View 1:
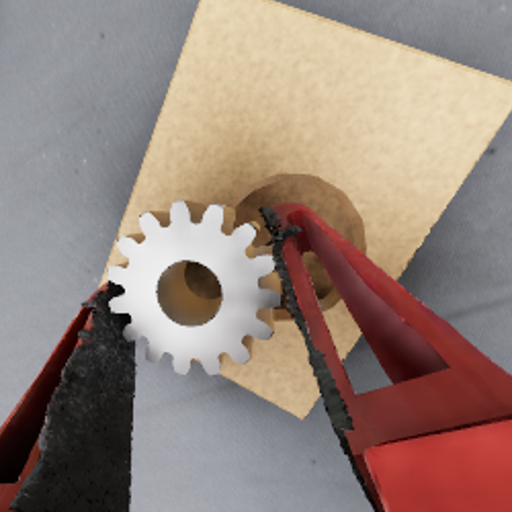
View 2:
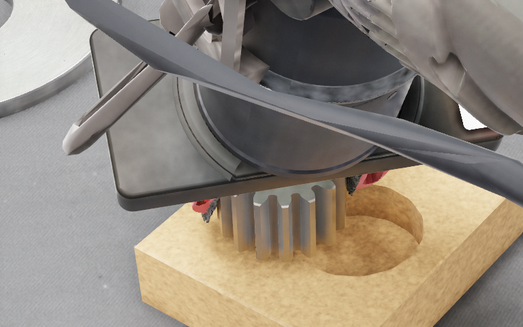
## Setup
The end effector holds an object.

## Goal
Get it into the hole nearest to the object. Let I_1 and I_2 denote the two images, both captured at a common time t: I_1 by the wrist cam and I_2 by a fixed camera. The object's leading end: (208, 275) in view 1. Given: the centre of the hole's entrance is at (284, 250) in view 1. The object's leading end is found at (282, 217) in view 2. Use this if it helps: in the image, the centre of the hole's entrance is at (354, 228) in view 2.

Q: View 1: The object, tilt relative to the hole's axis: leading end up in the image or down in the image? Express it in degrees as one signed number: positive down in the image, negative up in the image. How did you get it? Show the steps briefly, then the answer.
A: Leading end at (208, 275)
20 mm back along its center line: (193, 289)
If it were straight, that would be at (190, 286)
The difference has a component of 2.7 px down in the image
At about 3.96 px/mm, that's 2.7 / 3.96 = 0.7 mm
Its rear end leans asin(0.7 / 20) = 2° that way, so its leading end points up in the image
Answer: -2
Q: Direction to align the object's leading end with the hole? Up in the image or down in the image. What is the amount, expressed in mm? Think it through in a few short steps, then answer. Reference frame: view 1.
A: Leading end at (208, 275), hole at (284, 250)
Gap along the axis ≈ 7.9 mm
Pushed straight in, it lands at (213, 271)
Its miss has a component of 23.0 px down in the image
Scale that way ≈ 3.09 px/mm
Offset = 23.0 / 3.09 = 7.4 mm
Answer: Up, 7.4 mm
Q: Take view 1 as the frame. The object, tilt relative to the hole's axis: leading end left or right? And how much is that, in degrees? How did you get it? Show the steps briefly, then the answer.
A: Leading end at (208, 275)
20 mm back along its center line: (193, 289)
If it were straight, that would be at (190, 286)
The difference has a component of 2.8 px right
At about 3.89 px/mm, that's 2.8 / 3.89 = 0.7 mm
Its rear end leans asin(0.7 / 20) = 2° that way, so its leading end points left
Answer: Left, 2°
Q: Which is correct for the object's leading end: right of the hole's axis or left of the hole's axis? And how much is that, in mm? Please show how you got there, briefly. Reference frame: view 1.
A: Leading end at (208, 275), hole at (284, 250)
Gap along the axis ≈ 7.9 mm
Pushed straight in, it lands at (213, 271)
Its miss has a component of 69.9 px left
Scale that way ≈ 3.12 px/mm
Offset = 69.9 / 3.12 = 22.4 mm
Answer: Left, 22.4 mm
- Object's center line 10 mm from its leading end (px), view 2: (281, 195)
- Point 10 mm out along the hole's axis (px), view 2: (353, 205)
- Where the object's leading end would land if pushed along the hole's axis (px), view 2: (283, 234)
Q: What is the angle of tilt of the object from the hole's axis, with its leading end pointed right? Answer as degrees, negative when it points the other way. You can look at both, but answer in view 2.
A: -1
